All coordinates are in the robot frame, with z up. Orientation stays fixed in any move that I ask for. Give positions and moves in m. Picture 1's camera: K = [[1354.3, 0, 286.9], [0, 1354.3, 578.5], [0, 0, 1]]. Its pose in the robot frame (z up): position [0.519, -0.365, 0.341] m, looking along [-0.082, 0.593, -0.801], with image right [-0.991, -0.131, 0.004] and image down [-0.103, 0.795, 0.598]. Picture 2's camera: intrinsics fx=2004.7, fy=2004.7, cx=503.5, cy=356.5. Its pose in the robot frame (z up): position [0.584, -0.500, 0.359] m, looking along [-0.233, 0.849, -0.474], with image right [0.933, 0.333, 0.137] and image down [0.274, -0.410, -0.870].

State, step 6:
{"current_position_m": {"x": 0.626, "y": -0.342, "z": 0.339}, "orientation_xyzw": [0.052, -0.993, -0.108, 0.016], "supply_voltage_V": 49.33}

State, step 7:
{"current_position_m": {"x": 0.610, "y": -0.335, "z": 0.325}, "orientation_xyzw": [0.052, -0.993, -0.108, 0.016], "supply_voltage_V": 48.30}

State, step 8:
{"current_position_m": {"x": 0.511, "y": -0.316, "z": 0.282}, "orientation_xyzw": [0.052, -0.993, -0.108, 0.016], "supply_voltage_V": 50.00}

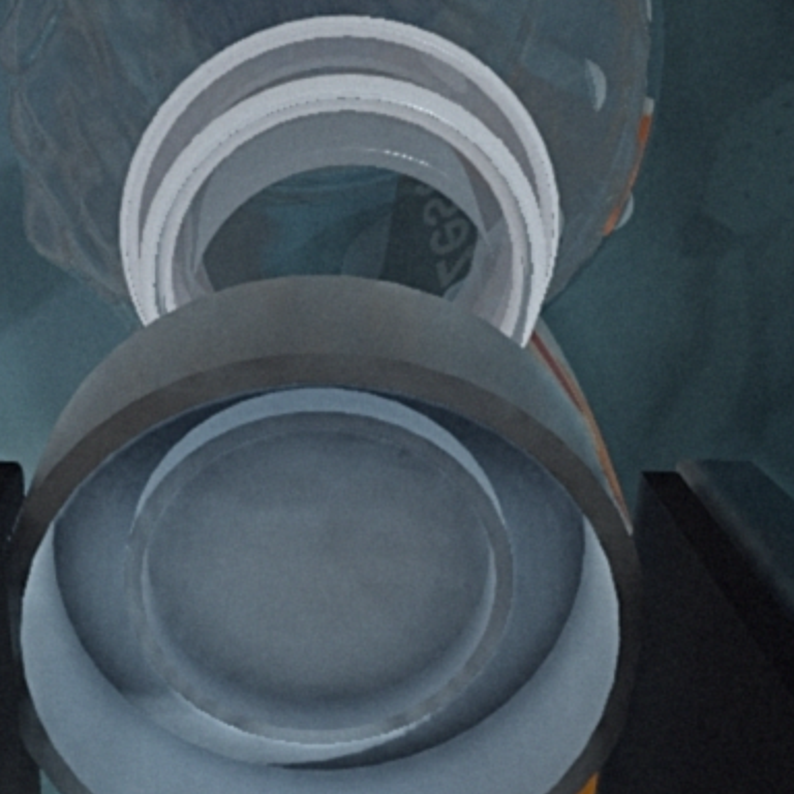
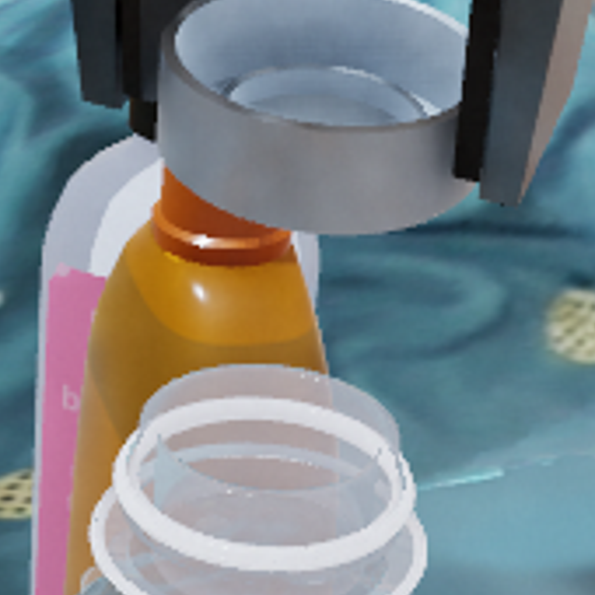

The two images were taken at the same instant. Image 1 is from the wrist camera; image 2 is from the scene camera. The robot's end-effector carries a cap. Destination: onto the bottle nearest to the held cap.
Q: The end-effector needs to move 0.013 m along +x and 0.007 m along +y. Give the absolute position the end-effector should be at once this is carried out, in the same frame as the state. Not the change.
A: {"x": 0.524, "y": -0.309, "z": 0.282}
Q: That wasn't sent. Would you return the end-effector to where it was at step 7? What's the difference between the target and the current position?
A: {"x": 0.099, "y": -0.019, "z": 0.043}
